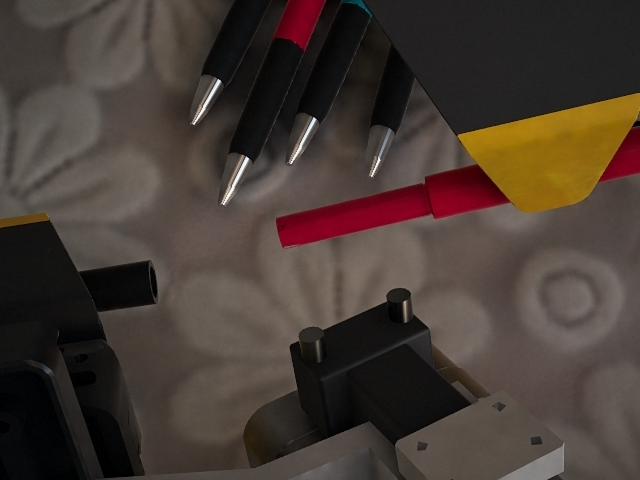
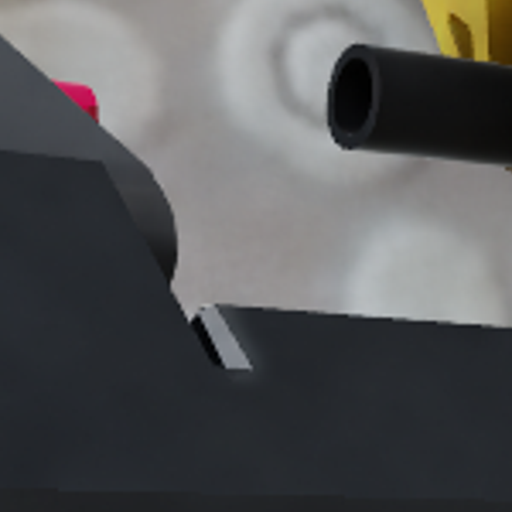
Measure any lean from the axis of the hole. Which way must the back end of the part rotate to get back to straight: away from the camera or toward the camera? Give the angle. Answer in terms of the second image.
Away from the camera, 8°

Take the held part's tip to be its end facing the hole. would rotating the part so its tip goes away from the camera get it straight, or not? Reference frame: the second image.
no

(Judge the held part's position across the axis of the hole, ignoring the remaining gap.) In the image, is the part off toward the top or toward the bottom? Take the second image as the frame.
Bottom

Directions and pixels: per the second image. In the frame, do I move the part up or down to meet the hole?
up

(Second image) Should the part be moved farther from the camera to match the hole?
Yes

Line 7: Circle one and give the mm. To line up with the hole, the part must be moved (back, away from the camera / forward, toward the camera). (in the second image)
Back, away from the camera, 3.3 mm
